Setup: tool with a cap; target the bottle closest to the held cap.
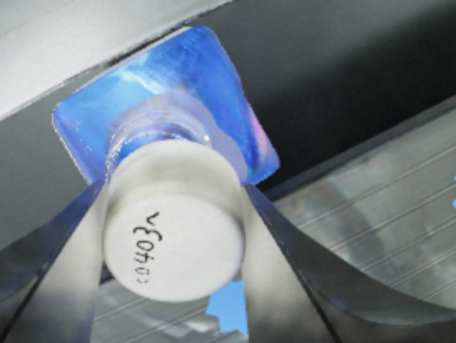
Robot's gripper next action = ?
Swing the cap's rear end 14° closer to the camera, pivoting on its leading end. Move the cap 6 mm left and 3 mm closer to the camera. Then push it straight on.
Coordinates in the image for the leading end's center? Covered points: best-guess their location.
x=174, y=198
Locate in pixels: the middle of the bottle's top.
x=156, y=181
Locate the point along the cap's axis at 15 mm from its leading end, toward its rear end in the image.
x=174, y=228
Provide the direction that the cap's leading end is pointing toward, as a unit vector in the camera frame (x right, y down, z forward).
[0.00, -0.53, 0.85]
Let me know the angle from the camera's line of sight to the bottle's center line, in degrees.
18
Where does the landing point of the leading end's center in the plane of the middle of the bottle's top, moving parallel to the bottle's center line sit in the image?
x=174, y=192
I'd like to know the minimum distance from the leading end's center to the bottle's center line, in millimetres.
7
